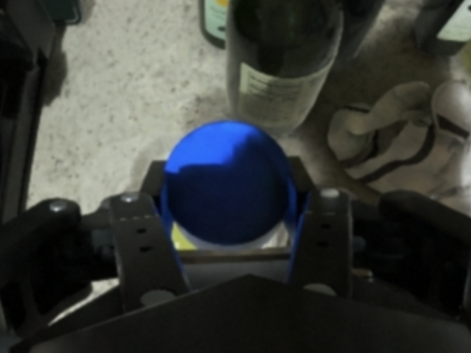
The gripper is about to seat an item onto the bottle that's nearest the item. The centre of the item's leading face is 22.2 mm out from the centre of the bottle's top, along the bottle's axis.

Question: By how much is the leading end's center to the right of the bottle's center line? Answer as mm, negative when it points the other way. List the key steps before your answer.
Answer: Leading end at [228, 201], bottle at [172, 176]
Gap along the axis ≈ 22.2 mm
Pushed straight on, it lands at [227, 211]
Its miss has a component of 56.5 px to the right
Scale that way ≈ 2.41 px/mm
Offset = 56.5 / 2.41 = 23.4 mm
Answer: 23.4

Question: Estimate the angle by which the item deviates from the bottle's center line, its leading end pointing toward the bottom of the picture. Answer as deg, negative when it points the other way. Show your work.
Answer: Leading end at [228, 201]
20 mm back along its center line: [228, 185]
If it were straight, that would be at [229, 189]
The difference has a component of 4.2 px toward the top of the picture
At about 2.97 px/mm, that's 4.2 / 2.97 = 1.4 mm
Its top leans asin(1.4 / 20) = 4° that way, so its leading end points toward the bottom of the picture
Answer: 4

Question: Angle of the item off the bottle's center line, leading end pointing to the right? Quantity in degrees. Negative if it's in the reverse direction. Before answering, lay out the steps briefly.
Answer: Leading end at [228, 201]
20 mm back along its center line: [228, 185]
If it were straight, that would be at [229, 189]
The difference has a component of 0.7 px to the left
At about 3.05 px/mm, that's 0.7 / 3.05 = 0.2 mm
Its top leans asin(0.2 / 20) = 1° that way, so its leading end points to the right
Answer: 1

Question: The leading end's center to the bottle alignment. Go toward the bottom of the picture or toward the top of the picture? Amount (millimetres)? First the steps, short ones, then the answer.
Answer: Leading end at [228, 201], bottle at [172, 176]
Gap along the axis ≈ 22.2 mm
Pushed straight on, it lands at [227, 211]
Its miss has a component of 34.7 px toward the bottom of the picture
Scale that way ≈ 2.36 px/mm
Offset = 34.7 / 2.36 = 14.7 mm
Answer: 14.7 mm up

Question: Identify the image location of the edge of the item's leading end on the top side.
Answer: [229, 148]

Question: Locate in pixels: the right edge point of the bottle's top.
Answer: [215, 177]

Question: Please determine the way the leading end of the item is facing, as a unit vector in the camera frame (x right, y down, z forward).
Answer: [-0.04, 0.36, 0.93]
